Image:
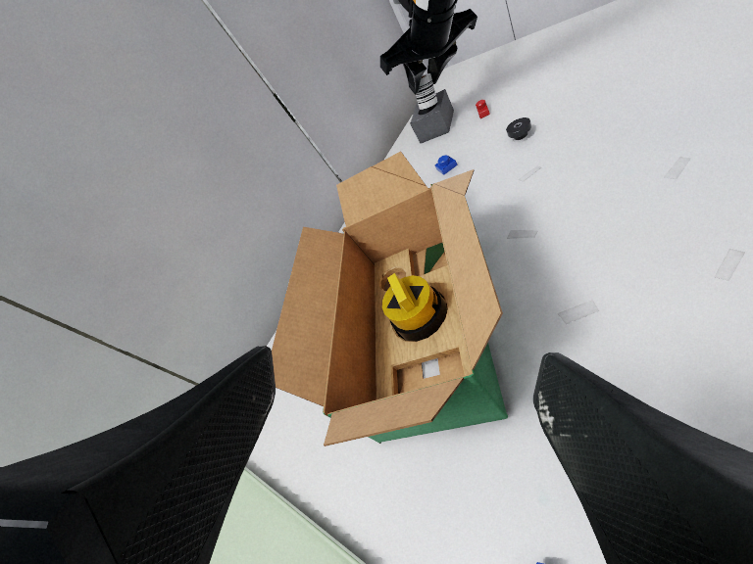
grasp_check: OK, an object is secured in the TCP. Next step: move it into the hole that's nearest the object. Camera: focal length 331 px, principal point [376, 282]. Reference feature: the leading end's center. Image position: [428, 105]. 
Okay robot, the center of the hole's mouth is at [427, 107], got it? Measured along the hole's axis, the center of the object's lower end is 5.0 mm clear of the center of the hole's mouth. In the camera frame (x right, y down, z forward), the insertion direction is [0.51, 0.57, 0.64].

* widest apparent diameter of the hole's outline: 22 px
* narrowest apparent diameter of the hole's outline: 8 px
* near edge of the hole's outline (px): [429, 111]
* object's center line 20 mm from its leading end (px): [425, 93]
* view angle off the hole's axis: 68 degrees
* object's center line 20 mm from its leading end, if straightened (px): [423, 94]

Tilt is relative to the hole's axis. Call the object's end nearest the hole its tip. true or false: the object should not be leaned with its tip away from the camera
false

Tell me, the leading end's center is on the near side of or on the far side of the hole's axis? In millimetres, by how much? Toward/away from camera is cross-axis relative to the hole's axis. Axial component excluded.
Unclear from this view: somewhere between 8 mm to the near side and 12 mm to the far side. A closer look or another angle would help.

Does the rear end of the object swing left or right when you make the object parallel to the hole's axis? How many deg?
9 degrees left

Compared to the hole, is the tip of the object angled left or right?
Left.
